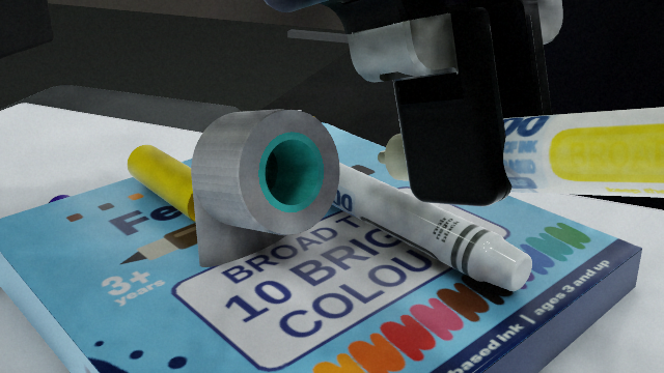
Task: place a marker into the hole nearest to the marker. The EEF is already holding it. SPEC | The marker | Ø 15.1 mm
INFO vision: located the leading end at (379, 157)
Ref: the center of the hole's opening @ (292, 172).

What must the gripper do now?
Move the marker 4.9 mm down in the image and 9.1 mm toward the camera. Then push it straight in.
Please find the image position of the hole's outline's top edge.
(294, 139)
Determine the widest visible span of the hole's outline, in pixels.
66
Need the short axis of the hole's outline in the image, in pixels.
53
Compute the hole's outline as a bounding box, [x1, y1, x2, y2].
[265, 139, 318, 205]
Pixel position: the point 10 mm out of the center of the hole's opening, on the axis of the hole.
(315, 173)
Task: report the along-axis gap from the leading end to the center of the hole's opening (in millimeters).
24.2
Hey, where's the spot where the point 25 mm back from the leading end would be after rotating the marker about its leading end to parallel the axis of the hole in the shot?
(458, 159)
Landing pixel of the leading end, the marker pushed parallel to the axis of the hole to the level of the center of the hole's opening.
(319, 155)
